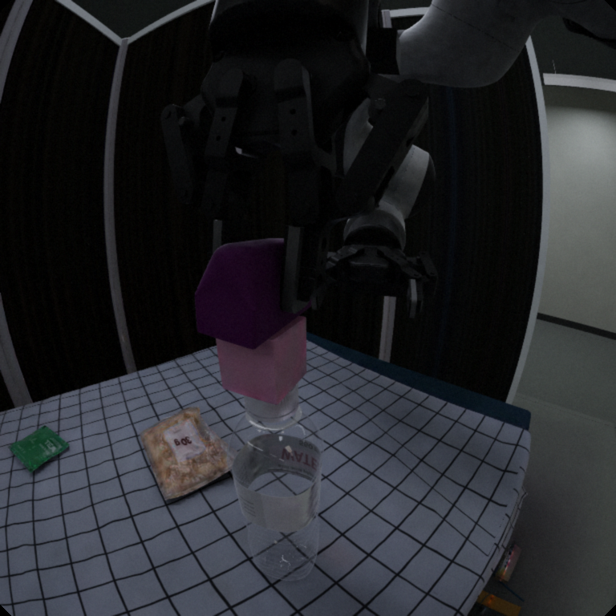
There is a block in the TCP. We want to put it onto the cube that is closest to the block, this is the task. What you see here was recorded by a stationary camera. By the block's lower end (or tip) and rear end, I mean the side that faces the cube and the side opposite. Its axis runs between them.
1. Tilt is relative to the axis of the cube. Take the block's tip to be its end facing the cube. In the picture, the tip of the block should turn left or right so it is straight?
right
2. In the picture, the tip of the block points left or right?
left
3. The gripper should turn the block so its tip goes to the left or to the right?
So the tip goes to the right.
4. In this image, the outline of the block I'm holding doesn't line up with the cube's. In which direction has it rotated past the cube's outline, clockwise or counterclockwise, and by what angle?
Counterclockwise, 2°.
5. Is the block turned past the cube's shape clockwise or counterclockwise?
counterclockwise
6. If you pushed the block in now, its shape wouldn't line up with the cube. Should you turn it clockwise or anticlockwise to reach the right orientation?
Turn it clockwise.
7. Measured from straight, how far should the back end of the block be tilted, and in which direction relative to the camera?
4°, away from the camera
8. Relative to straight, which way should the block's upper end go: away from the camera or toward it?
Its upper end should go away from the camera.
